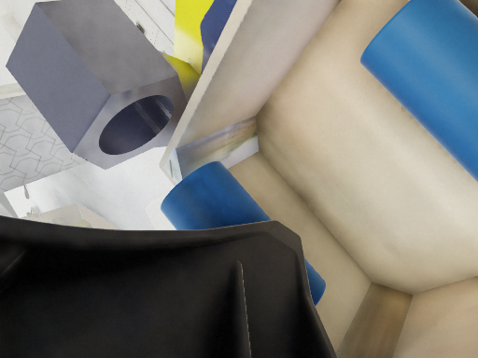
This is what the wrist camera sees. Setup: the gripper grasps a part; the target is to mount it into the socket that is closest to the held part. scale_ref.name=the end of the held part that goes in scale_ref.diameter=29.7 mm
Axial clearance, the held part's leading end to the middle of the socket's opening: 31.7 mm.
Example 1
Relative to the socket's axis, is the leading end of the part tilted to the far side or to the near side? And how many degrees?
Far side, 1°
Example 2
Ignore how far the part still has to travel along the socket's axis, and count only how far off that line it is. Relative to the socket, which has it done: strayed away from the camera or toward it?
away
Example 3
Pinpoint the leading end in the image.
(190, 185)
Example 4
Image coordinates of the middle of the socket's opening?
(138, 126)
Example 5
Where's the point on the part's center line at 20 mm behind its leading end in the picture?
(223, 224)
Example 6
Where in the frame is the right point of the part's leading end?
(220, 161)
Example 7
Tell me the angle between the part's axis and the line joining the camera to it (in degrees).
76°
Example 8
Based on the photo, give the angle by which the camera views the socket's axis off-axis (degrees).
62°
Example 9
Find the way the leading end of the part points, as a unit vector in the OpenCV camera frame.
[-0.65, -0.75, 0.16]
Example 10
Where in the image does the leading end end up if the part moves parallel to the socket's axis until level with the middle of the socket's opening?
(142, 126)
